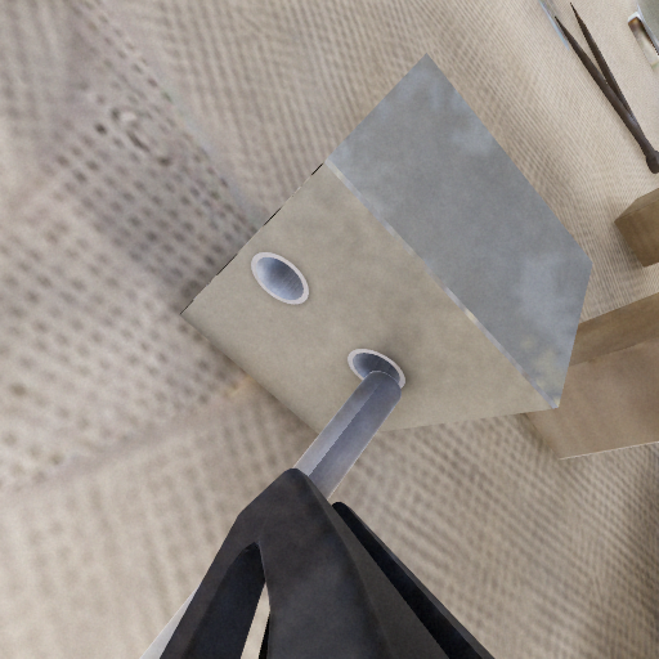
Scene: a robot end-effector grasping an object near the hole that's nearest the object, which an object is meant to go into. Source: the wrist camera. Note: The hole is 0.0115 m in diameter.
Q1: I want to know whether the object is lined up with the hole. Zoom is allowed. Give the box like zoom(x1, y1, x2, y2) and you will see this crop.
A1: zoom(280, 310, 490, 520)
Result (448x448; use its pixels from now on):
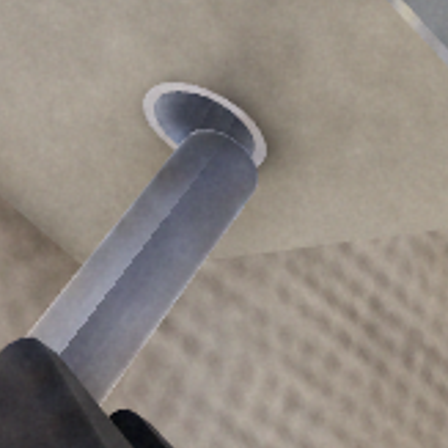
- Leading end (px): [228, 153]
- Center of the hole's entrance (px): [203, 128]
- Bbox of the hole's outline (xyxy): [153, 90, 254, 164]
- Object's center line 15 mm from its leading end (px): [146, 261]
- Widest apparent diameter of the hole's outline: 111 px
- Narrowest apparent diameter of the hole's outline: 58 px
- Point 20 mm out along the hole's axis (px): [116, 288]
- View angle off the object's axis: 61°
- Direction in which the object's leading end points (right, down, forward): [0.59, -0.64, 0.49]
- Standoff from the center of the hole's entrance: 1.0 mm
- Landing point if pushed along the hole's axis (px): [231, 146]
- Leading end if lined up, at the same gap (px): [199, 135]

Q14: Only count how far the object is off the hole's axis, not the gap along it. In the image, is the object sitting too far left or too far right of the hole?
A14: Right

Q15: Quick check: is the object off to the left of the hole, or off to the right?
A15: It's off to the right.

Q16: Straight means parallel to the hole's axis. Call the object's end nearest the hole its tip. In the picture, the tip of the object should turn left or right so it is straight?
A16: left

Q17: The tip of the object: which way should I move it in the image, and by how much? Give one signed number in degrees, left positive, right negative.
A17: 9°
